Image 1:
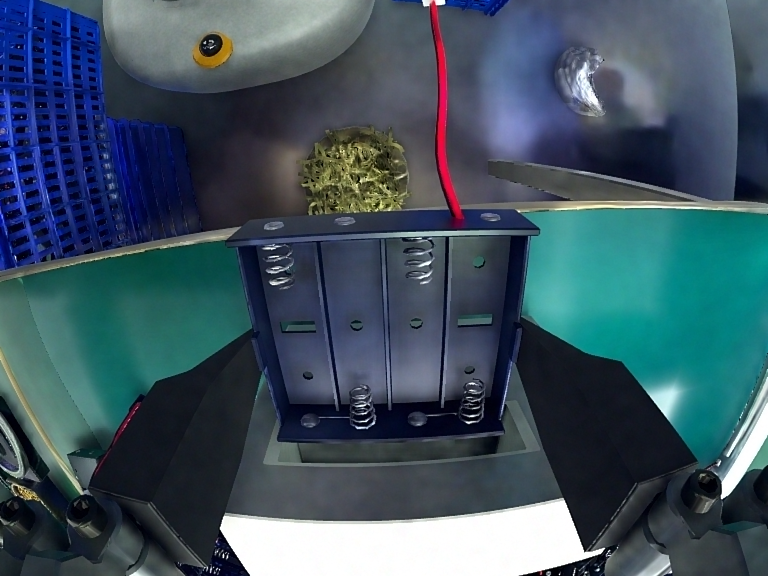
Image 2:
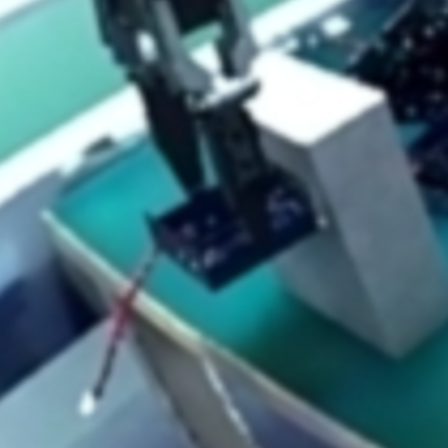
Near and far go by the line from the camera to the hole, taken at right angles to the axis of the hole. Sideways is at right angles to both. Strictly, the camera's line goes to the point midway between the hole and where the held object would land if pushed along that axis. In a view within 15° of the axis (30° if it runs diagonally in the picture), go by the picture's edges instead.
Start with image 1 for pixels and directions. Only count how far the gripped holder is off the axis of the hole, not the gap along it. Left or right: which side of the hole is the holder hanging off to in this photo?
left
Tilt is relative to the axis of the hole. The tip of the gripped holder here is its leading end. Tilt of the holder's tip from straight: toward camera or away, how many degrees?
Away, 4°
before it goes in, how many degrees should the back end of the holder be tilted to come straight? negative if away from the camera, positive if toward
-4°
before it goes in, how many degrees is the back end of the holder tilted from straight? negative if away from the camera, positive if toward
+4°
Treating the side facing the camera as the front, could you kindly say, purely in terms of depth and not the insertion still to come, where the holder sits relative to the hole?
Behind it
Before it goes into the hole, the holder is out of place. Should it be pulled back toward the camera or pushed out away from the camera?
Pulled back
